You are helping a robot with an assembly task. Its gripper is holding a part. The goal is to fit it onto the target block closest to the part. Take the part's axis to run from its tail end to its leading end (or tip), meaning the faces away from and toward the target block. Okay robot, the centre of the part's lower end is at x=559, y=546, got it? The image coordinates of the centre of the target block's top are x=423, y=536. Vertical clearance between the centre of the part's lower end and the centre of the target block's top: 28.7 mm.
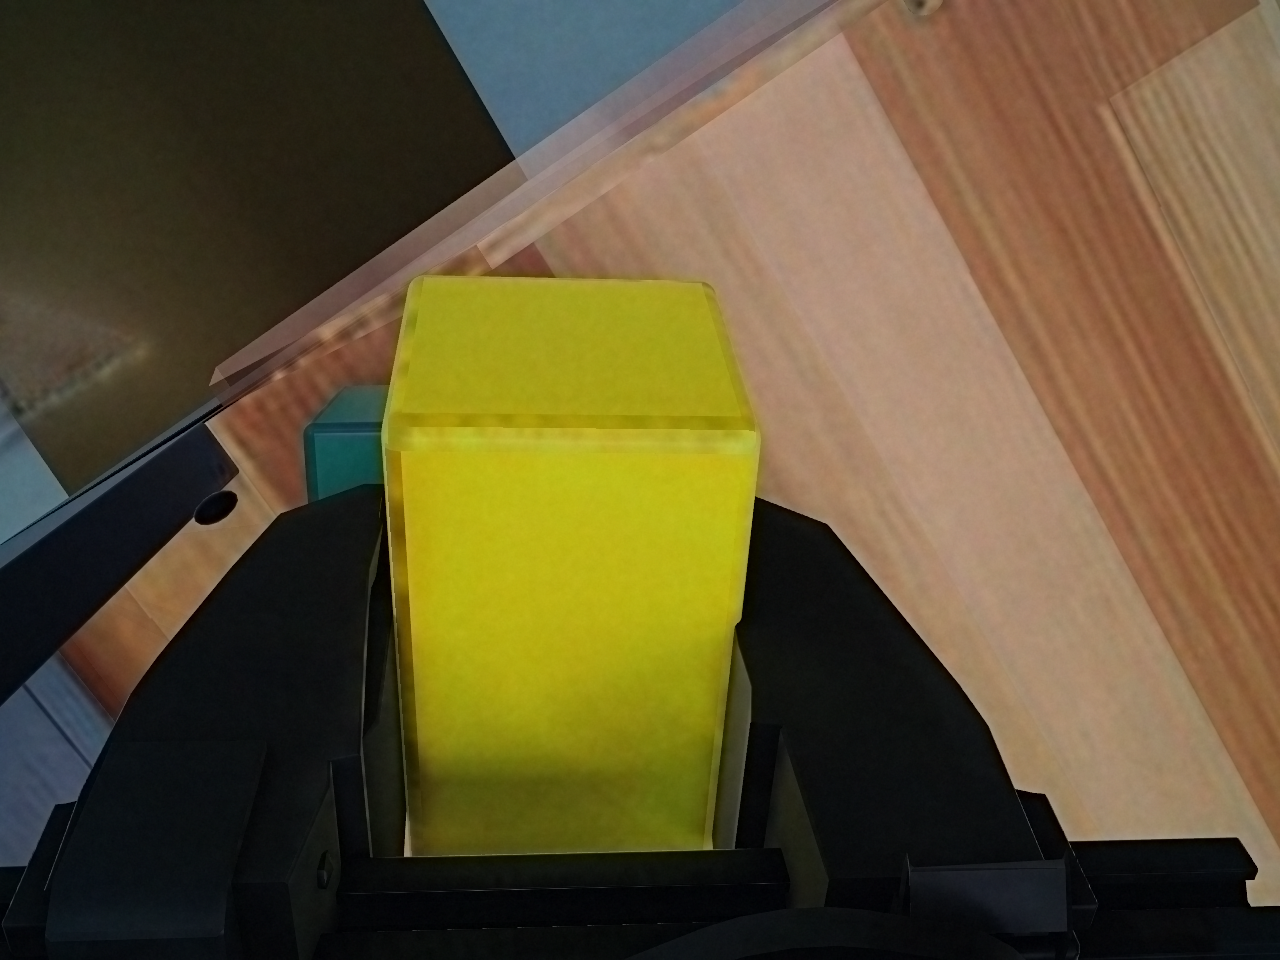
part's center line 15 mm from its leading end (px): x=562, y=636
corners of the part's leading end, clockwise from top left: x=408, y=269, x=717, y=274, x=675, y=759, x=433, y=763
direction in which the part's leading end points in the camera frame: [-0.07, -0.52, 0.85]
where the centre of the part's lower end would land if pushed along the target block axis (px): x=557, y=479

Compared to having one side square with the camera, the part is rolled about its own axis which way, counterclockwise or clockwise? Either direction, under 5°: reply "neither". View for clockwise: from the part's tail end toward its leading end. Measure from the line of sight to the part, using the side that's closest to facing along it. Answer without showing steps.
neither

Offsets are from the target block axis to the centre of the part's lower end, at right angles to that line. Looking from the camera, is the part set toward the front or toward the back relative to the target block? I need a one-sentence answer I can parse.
It is set toward the front.

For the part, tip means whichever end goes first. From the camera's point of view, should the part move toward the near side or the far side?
Toward the far side.

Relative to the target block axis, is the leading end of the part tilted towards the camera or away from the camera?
towards

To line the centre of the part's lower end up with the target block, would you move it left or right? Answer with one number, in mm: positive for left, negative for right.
15.4

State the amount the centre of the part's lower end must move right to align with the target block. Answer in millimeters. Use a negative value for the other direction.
-15.4

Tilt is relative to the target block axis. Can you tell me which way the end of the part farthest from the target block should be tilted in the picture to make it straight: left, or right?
Left

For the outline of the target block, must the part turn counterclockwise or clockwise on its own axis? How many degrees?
1° counterclockwise

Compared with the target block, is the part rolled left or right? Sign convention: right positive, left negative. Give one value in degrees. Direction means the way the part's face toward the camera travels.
1
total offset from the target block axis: 18.6 mm
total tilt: 17°
